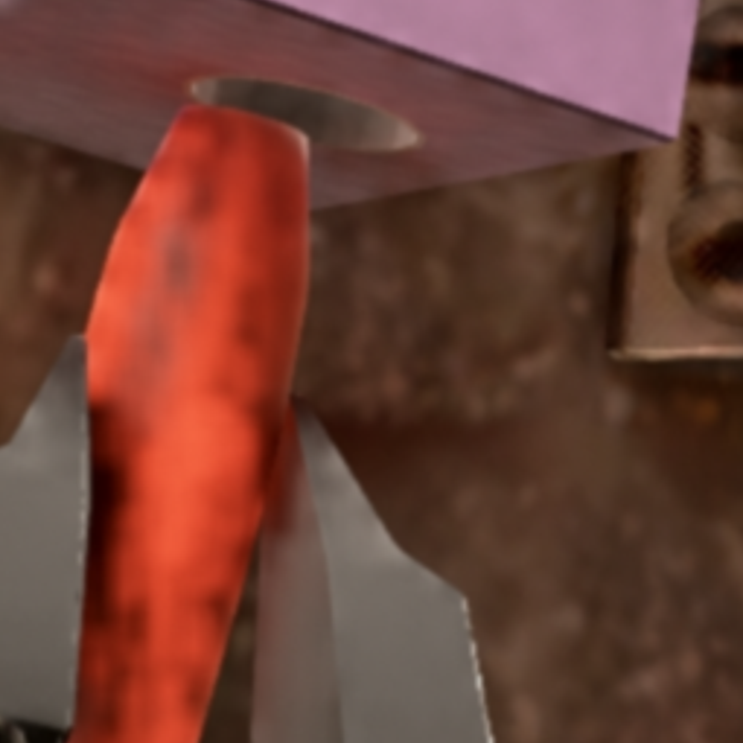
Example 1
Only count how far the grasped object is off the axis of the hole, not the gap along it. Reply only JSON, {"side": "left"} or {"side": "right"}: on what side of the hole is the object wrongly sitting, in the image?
{"side": "left"}
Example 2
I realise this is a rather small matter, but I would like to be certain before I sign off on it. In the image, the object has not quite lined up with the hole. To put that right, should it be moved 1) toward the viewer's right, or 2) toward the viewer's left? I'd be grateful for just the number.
1
